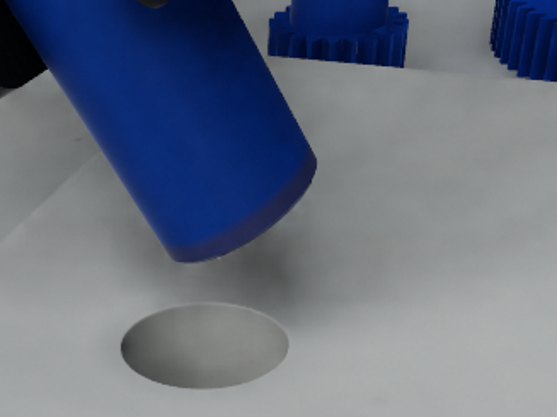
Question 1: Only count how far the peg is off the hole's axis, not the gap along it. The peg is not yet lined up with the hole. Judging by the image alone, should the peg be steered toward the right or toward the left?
Toward the left
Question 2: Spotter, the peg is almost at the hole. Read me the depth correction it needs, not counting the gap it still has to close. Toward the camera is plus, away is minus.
+2 mm
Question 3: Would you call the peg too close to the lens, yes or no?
No
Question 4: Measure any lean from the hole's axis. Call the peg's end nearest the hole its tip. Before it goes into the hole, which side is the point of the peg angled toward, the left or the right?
It's angled toward the right.
